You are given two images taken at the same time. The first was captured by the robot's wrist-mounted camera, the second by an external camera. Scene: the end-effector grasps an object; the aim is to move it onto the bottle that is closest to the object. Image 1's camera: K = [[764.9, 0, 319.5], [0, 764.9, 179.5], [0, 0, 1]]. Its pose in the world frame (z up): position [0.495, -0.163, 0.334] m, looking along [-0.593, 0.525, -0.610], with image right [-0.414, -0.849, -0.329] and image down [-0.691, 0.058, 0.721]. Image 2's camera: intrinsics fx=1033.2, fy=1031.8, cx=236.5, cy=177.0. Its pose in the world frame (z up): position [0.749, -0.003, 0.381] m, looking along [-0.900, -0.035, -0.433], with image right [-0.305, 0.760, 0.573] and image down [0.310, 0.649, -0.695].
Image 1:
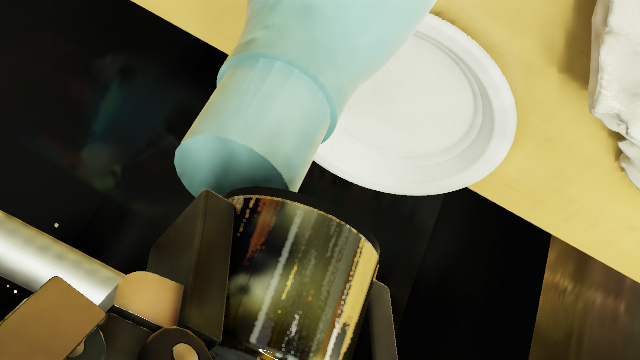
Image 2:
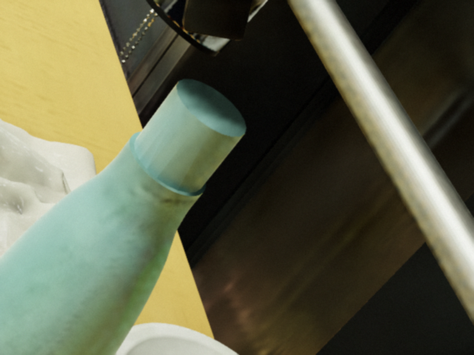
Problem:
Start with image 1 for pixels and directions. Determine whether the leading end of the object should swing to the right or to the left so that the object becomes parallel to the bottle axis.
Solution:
right
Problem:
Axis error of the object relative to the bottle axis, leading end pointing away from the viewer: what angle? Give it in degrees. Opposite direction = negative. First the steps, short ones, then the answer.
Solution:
Leading end at (299, 229)
20 mm back along its center line: (269, 313)
If it were straight, that would be at (265, 304)
The difference has a component of 7.6 px away from the viewer
At about 2.31 px/mm, that's 7.6 / 2.31 = 3.3 mm
Its back end leans asin(3.3 / 20) = 9° that way, so its leading end points toward the viewer
=> -9
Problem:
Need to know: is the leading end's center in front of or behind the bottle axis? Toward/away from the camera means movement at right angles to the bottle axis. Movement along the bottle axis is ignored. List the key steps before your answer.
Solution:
Image 1: leading end at (299, 229), bottle at (231, 182)
Image 2: leading end at (179, 23), bottle at (212, 106)
Let g be the gap along the axis, d the offset away from image 1's camera, and s the offset to the right in image 1
s ≈ 19.2 mm
In image 1 it looks 1.9 mm out along the axis: 0.82 g + 0.57 d - 0.03 s = 1.9
In image 2 it looks -28.8 mm across the axis (right is positive): 0.78 d - 0.62 s = -28.8
Solving: g = 18.1 mm, d = -21.7 mm
=> in front
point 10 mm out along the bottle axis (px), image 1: (215, 211)
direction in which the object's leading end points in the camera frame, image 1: [0.30, -0.83, 0.47]
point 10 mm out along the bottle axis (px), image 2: (227, 87)
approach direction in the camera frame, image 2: [-0.57, 0.70, 0.43]
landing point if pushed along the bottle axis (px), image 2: (153, 59)
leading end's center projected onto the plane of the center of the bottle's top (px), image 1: (326, 171)
